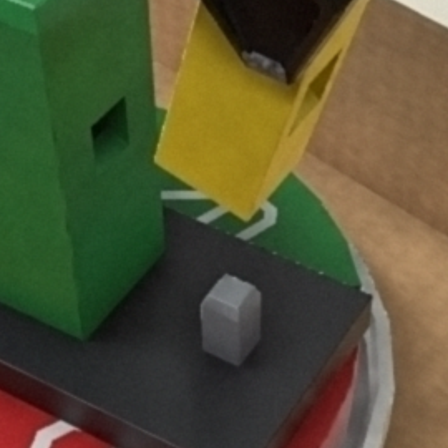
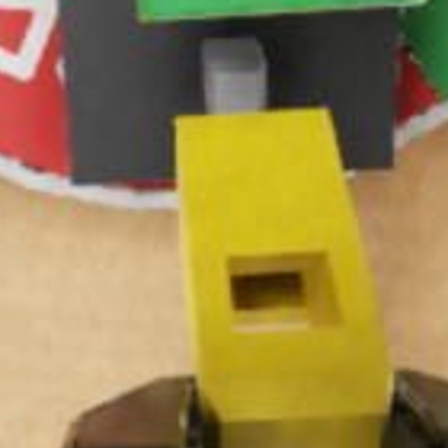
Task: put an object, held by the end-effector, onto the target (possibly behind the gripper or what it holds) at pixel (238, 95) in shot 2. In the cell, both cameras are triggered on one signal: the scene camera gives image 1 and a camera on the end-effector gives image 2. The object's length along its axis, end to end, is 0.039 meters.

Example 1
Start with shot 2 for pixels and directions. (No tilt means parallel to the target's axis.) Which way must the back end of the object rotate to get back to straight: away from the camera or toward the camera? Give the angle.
Toward the camera, 15°
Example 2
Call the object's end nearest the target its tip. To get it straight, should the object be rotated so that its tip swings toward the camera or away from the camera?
Away from the camera
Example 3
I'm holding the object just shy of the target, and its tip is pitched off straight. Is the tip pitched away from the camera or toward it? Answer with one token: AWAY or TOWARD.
TOWARD
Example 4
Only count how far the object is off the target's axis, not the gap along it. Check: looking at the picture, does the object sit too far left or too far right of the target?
Too far left
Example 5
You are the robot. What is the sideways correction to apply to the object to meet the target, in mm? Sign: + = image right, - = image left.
+0.8 mm
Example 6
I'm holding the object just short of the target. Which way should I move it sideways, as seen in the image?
Right.
